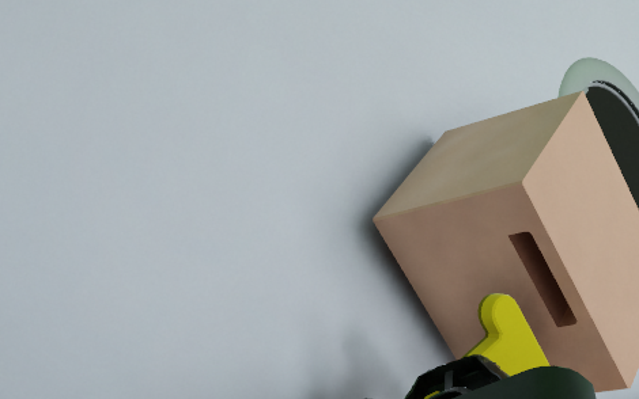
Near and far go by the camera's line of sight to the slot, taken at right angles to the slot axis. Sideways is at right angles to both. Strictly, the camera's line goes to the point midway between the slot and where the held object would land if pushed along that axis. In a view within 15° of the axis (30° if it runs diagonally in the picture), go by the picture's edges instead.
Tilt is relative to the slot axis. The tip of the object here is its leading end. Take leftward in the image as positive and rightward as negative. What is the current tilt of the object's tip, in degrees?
-15.9°
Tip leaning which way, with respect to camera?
Toward the camera.
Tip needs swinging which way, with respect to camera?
Away from the camera.
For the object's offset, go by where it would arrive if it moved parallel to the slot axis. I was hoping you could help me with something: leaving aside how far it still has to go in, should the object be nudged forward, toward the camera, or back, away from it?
forward
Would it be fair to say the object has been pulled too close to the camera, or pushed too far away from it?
pushed
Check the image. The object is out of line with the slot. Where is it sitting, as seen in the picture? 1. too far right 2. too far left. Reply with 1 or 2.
1
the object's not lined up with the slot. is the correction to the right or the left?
to the left
